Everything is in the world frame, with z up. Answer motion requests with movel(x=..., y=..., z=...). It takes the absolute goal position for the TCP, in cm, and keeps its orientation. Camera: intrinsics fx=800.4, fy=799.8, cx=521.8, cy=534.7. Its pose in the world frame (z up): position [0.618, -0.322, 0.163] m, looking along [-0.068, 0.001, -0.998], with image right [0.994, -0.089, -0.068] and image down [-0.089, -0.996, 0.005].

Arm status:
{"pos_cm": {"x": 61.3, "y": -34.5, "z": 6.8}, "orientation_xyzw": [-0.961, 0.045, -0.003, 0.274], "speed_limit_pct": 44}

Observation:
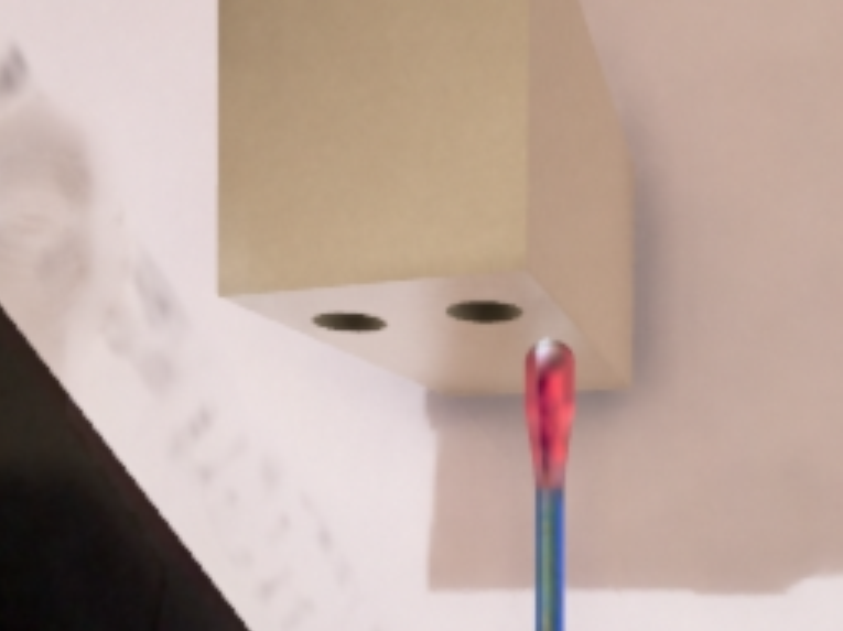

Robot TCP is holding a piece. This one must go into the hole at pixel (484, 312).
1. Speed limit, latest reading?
44%
